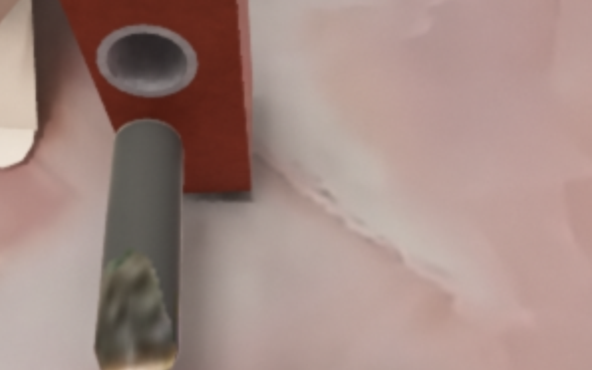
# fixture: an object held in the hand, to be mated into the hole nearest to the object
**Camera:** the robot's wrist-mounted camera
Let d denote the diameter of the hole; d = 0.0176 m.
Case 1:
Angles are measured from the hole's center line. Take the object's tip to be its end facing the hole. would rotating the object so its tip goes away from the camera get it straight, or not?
no
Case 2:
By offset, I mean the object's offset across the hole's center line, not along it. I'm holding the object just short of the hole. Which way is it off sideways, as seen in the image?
Right.
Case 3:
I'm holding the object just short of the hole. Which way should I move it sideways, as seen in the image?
Left.
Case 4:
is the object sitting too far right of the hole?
yes
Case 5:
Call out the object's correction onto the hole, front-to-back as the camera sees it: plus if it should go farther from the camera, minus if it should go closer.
-13.0 mm
